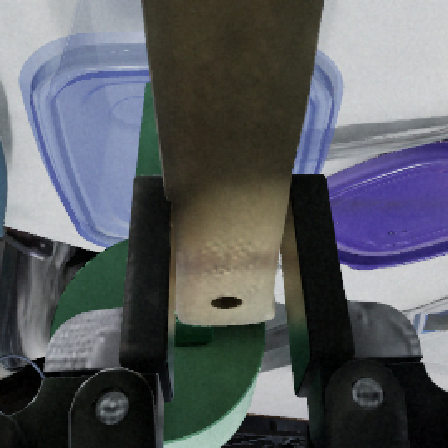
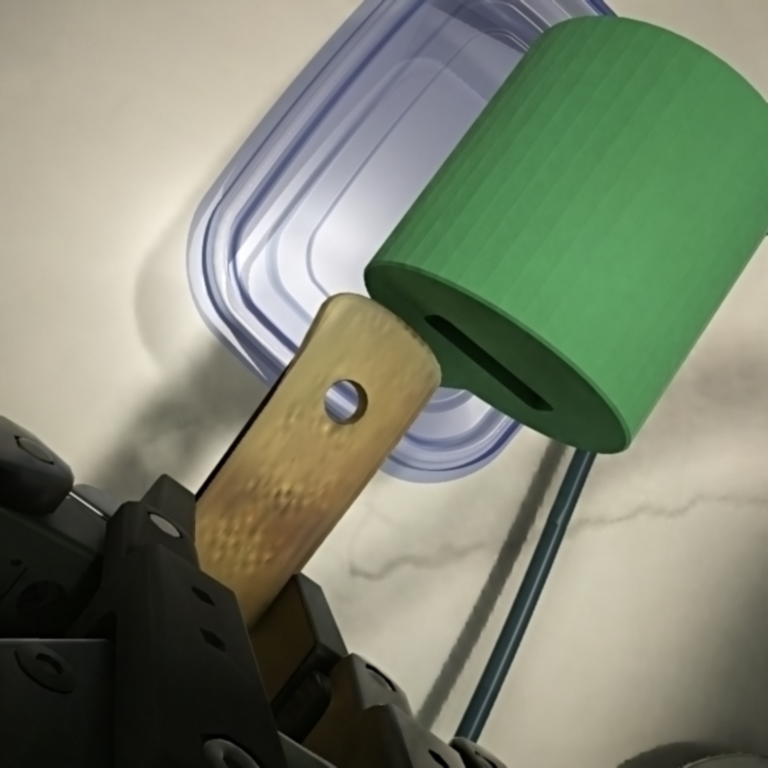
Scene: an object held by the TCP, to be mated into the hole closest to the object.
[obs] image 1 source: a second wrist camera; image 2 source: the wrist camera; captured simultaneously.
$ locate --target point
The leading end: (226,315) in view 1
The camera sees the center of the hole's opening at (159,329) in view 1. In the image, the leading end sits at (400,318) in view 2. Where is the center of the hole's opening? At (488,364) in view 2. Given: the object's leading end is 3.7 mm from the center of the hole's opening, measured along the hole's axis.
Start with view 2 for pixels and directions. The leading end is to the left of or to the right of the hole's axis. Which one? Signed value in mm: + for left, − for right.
18.9
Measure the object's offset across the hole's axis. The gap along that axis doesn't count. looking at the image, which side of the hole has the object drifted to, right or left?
left
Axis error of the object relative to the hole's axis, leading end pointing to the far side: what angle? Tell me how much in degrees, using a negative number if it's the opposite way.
-3
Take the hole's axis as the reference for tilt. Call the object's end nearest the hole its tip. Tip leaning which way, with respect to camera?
Toward the camera.
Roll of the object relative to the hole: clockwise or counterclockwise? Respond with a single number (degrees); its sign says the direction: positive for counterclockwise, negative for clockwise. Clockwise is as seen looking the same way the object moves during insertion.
0
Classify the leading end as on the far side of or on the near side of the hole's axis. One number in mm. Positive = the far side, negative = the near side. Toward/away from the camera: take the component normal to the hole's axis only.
-3.2
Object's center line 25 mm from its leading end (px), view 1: (228,280)
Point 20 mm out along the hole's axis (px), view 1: (153,306)
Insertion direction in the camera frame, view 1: [-0.07, 0.49, 0.87]
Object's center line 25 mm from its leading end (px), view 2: (321,425)
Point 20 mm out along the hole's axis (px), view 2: (430,448)
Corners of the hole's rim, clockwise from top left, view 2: (420,317), (439,313), (558,411), (533,410)
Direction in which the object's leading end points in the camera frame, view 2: [0.59, -0.80, 0.13]
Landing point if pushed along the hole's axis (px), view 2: (411,303)
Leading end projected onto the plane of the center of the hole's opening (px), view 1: (226,319)
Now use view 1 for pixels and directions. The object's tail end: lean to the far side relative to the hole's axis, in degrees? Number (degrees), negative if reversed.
3
